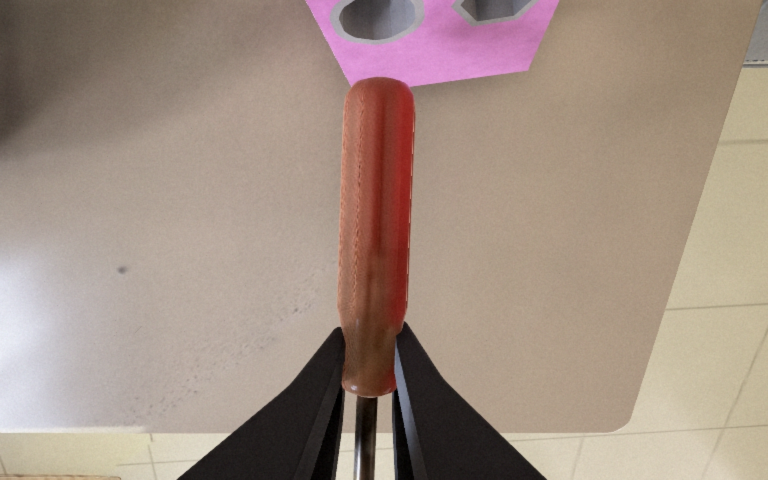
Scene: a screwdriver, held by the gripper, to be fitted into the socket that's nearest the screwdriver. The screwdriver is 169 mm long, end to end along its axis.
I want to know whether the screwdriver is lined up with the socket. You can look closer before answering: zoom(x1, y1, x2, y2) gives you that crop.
zoom(200, 0, 620, 420)
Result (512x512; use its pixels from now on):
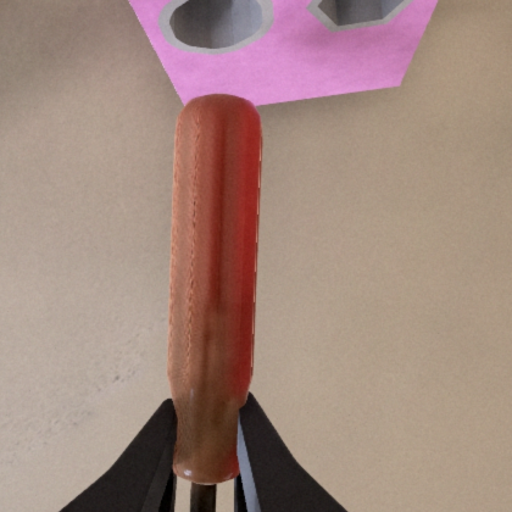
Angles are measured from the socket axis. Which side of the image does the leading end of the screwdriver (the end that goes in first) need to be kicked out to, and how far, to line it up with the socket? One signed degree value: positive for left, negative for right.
7°
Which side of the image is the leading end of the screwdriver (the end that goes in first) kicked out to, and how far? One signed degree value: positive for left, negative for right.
-7°
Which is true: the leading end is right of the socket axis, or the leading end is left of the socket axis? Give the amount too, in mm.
0.3 mm left
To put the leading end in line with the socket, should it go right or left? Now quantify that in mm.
0.3 mm right
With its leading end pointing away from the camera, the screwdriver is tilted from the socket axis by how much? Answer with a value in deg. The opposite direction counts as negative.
-5
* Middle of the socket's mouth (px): [216, 22]
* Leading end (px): [221, 97]
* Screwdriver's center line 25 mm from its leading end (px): [216, 220]
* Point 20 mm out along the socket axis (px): [224, 117]
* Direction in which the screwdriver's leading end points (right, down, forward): [0.04, -1.00, -0.04]
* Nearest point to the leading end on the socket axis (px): [222, 98]
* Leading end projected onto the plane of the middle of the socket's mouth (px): [215, 22]
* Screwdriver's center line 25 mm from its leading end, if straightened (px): [230, 218]
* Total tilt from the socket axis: 9°
